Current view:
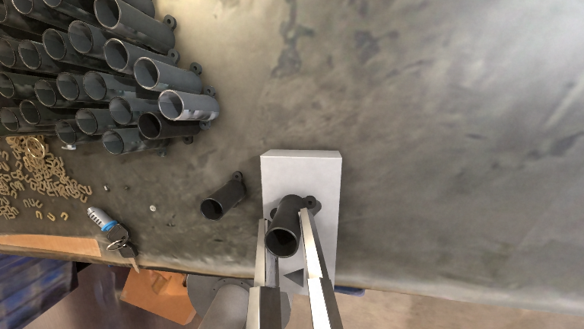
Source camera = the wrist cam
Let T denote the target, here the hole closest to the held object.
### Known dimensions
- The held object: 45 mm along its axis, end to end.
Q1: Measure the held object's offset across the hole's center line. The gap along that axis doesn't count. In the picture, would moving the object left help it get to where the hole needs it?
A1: No

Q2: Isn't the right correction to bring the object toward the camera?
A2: No
